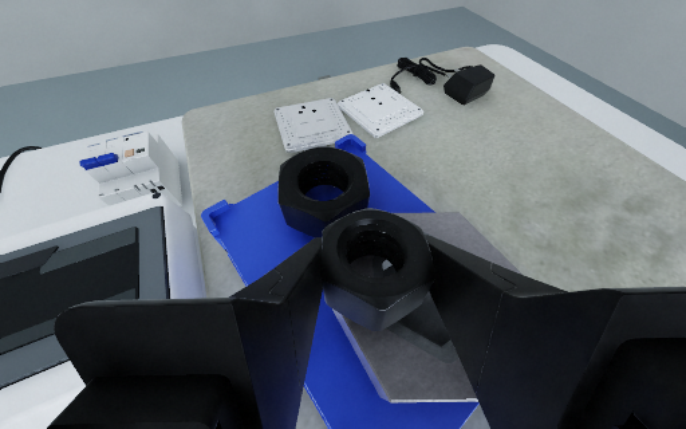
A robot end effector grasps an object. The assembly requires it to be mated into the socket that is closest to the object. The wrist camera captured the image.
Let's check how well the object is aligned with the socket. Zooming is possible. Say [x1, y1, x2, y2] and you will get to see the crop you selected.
[150, 89, 490, 429]
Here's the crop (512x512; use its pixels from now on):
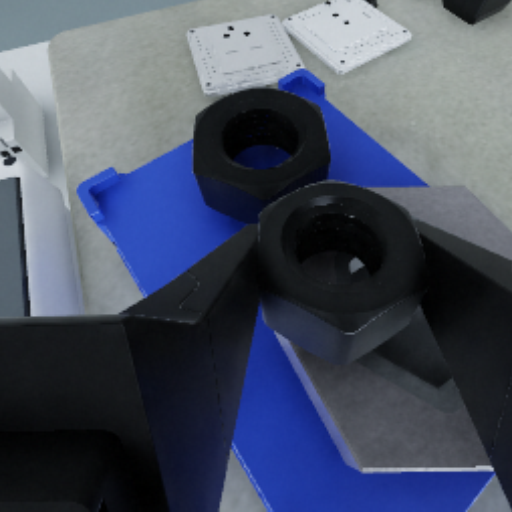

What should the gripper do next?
Swing the object's top 9° toward the bottom of the picture, pivoting on its bottom. Shift the object 29.4 mm right and 2.3 mm toward the bottom of the picture. Then slide it straight in.

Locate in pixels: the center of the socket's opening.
(424, 299)

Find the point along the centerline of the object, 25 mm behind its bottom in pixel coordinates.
(338, 243)

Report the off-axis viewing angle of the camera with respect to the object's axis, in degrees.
28°

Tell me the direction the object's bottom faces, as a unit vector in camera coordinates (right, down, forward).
[0.02, 0.67, 0.74]

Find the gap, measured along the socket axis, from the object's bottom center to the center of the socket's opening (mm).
3.6 mm

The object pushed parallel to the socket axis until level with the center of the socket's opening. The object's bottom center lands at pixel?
(331, 292)

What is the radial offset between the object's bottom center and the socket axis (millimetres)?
29.4 mm
